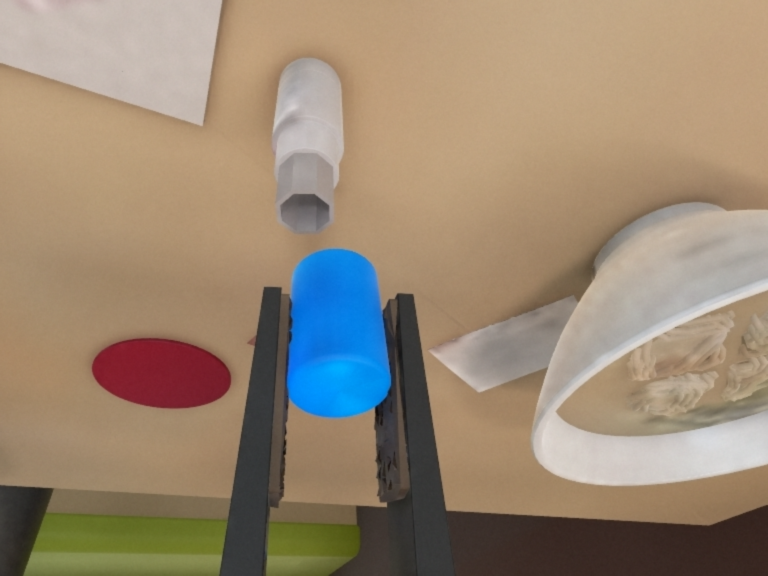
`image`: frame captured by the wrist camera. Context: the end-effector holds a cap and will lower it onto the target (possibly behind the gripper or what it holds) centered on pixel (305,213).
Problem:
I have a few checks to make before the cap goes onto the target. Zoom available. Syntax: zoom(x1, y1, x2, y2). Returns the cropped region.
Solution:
zoom(120, 110, 500, 490)
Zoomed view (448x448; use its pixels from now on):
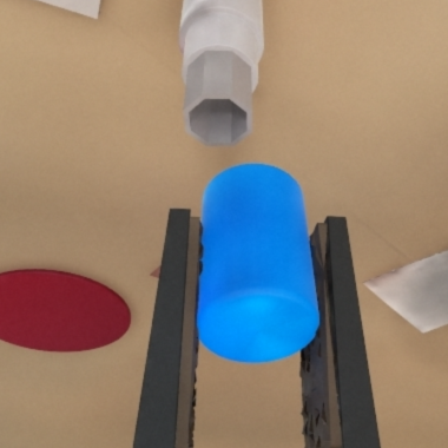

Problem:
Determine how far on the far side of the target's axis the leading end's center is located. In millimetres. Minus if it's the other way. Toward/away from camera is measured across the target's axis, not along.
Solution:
2.9

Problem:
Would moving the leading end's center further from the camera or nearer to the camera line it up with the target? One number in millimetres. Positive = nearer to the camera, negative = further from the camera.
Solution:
2.9

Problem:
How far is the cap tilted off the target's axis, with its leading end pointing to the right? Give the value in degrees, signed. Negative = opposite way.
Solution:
-1

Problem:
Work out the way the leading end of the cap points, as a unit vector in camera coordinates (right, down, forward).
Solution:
[-0.10, -0.68, 0.72]

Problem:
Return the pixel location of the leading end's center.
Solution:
(253, 201)

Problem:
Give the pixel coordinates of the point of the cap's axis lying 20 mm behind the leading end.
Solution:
(255, 264)

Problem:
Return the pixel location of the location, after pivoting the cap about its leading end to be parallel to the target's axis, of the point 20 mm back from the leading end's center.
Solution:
(254, 270)

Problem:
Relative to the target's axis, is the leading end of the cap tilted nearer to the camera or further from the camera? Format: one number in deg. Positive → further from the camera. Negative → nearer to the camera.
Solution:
6

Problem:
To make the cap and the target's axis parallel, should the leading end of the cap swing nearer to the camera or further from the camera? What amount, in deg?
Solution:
6° nearer

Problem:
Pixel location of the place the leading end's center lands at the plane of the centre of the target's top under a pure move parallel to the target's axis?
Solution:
(252, 130)

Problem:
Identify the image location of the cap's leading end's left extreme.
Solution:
(202, 201)

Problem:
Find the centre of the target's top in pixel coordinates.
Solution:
(218, 121)
